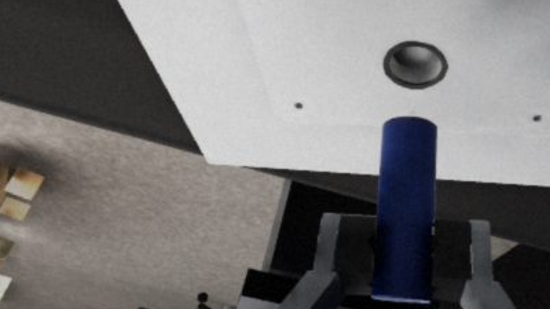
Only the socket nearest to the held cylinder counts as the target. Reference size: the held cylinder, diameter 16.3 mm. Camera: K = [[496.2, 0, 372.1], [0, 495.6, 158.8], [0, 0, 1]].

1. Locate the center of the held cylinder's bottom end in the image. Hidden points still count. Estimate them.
(409, 126)

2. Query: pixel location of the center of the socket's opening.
(415, 66)

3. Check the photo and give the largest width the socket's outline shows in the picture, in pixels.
52

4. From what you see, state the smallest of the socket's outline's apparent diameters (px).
38

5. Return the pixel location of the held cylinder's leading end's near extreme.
(411, 115)

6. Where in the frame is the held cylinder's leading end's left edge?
(382, 125)

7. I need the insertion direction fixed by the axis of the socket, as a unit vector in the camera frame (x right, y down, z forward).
[0.11, -0.81, 0.58]

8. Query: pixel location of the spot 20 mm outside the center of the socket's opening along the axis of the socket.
(411, 110)

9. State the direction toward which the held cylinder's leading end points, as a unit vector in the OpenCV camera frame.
[0.07, -0.94, 0.32]

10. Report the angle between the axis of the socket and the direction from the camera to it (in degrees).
44

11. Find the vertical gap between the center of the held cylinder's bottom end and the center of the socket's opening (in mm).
31

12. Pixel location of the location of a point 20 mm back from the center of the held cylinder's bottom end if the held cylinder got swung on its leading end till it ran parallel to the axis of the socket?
(404, 182)

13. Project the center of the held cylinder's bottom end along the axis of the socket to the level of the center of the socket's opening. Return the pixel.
(416, 55)

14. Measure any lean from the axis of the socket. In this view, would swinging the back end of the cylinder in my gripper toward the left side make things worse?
No

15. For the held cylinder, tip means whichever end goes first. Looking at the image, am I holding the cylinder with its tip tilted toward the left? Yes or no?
Yes

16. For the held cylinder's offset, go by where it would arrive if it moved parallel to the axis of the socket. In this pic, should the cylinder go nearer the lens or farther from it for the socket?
Farther

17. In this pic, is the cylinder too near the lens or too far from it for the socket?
Too near

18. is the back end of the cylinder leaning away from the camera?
yes

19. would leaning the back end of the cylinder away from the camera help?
no
